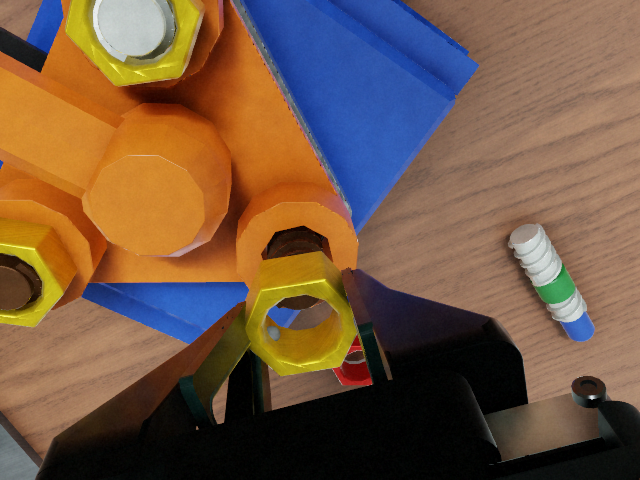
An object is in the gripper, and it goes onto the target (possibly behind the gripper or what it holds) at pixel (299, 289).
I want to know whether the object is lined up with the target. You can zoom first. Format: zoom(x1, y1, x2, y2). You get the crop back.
zoom(220, 200, 380, 360)
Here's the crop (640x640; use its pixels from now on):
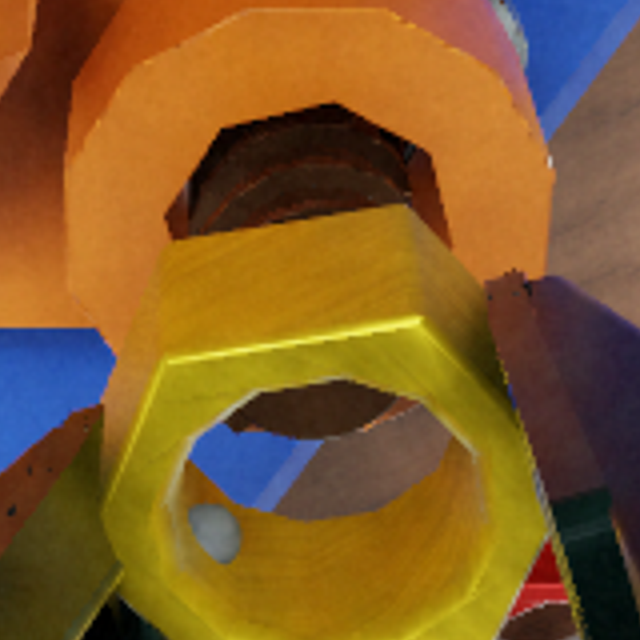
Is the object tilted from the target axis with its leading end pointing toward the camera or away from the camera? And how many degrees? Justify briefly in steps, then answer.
If it were straight, the object would be seen about 34° from end-on
It's seen about 33° from end-on
Its back end leans 34 - 33 = 1° toward the camera, so its leading end points away from the camera
Final answer: 1° away
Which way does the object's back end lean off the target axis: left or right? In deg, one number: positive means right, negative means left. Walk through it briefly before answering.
Leading end at [318, 393]
10 mm back along its center line: [324, 472]
If it were straight, that would be at [326, 473]
The difference has a component of 1.7 px left
At about 14.35 px/mm, that's 1.7 / 14.35 = 0.1 mm
Its back end leans asin(0.1 / 10) = 1° that way, so its leading end points right
Final answer: -1
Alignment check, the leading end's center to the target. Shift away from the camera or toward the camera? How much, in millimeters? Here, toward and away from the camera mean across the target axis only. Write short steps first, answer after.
Leading end at [318, 393], target at [316, 359]
Gap along the axis ≈ 12.9 mm
Pushed straight on, it lands at [310, 302]
Its miss has a component of 57.0 px toward the camera
Scale that way ≈ 10.7 px/mm
Offset = 57.0 / 10.7 = 5.3 mm
Final answer: 5.3 mm away
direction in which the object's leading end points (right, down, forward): [-0.07, -0.45, 0.89]
